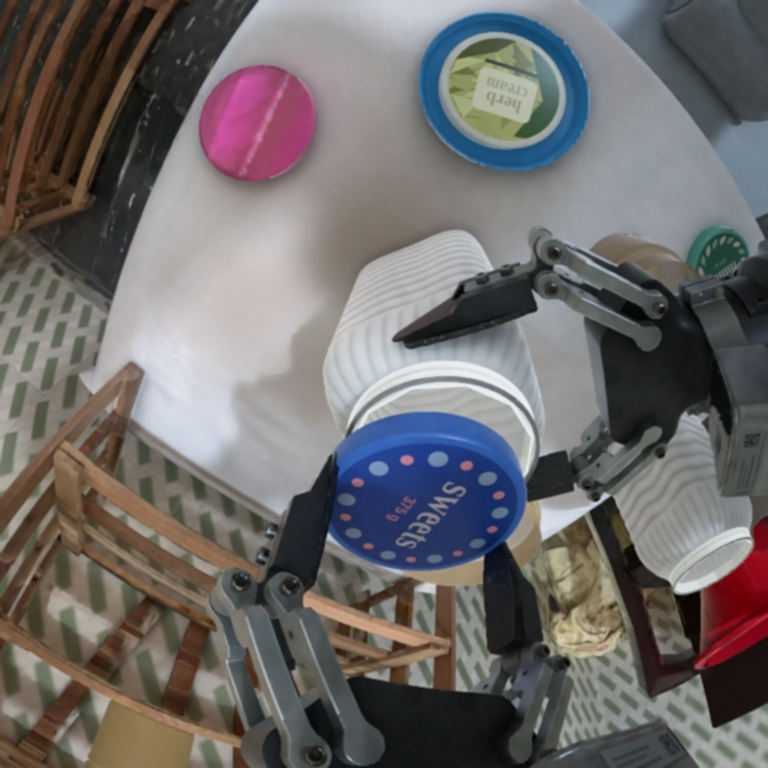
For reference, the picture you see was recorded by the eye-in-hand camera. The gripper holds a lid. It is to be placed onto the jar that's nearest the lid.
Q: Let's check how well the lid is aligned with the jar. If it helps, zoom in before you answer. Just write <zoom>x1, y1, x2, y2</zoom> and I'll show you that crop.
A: <zoom>210, 260, 630, 680</zoom>
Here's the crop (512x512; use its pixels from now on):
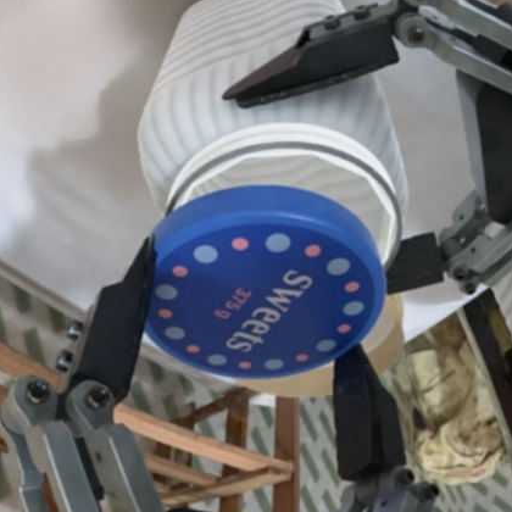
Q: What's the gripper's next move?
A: Tilt the lid's rear end 2° left and 3° farther from the camera, pivoting on its leading end. Move the lid 9 mm right and 12 mm closer to the camera. Then push it straight on.
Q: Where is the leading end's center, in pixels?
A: [258, 286]
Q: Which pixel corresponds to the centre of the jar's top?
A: [282, 246]
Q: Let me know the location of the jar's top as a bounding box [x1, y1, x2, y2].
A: [161, 143, 402, 318]
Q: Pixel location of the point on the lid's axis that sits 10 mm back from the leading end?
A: [259, 307]
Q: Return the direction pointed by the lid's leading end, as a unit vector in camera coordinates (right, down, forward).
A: [0.05, -0.50, 0.86]
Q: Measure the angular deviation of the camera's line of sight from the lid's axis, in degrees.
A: 46
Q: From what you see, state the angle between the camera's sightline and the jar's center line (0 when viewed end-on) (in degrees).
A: 45
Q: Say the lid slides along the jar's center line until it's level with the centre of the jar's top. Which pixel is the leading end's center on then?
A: [259, 270]
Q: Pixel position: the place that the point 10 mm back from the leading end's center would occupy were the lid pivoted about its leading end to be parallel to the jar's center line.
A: [258, 307]
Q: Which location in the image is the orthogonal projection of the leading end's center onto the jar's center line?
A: [283, 262]
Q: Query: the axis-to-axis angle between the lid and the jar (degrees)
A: 4
